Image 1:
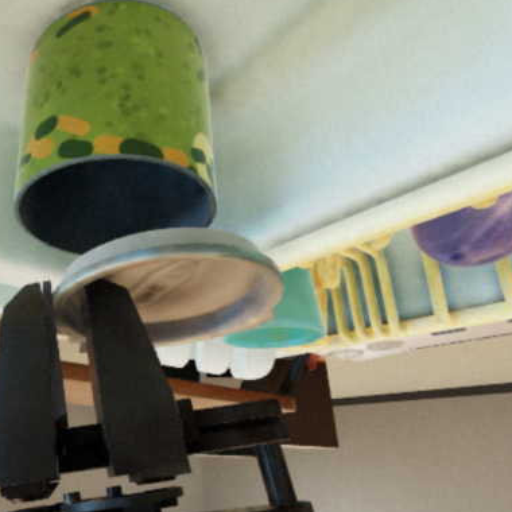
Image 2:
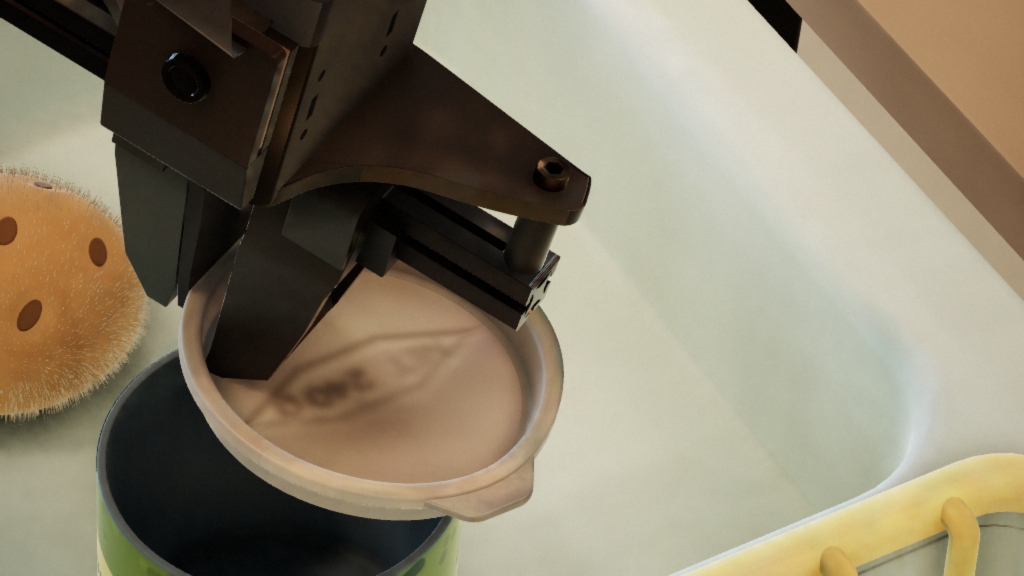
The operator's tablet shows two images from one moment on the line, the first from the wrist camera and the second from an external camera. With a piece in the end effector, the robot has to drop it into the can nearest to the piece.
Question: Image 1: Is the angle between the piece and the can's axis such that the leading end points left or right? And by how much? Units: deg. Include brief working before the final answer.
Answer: Leading end at (160, 282)
10 mm back along its center line: (164, 313)
If it were straight, that would be at (161, 315)
The difference has a component of 3.5 px right
At about 3.57 px/mm, that's 3.5 / 3.57 = 1.0 mm
Its back end leans asin(1.0 / 10) = 6° that way, so its leading end points left
Answer: 6° left

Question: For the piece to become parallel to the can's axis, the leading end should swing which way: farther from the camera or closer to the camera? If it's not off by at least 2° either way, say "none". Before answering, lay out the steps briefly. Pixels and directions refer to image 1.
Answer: Leading end at (160, 282)
10 mm back along its center line: (164, 313)
If it were straight, that would be at (161, 315)
The difference has a component of 0.9 px closer to the camera
At about 1.07 px/mm, that's 0.9 / 1.07 = 0.8 mm
Its back end leans asin(0.8 / 10) = 5° that way, so its leading end points farther from the camera
Answer: Closer

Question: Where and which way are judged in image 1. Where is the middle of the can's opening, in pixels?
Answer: (113, 218)

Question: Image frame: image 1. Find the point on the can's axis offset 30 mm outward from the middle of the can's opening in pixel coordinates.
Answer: (112, 307)

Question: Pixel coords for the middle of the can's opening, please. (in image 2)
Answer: (281, 459)

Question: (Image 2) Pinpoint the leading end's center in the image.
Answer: (365, 390)

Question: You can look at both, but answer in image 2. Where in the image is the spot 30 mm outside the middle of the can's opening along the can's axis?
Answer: (286, 339)

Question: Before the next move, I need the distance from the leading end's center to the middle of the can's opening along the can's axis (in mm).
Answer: 22.7

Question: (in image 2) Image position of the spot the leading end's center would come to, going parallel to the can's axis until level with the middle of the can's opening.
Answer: (359, 480)

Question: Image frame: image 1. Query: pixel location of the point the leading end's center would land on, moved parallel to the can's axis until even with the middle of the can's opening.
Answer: (158, 214)

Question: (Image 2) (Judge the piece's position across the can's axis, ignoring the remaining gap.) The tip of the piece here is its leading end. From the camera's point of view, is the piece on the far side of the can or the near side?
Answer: The near side
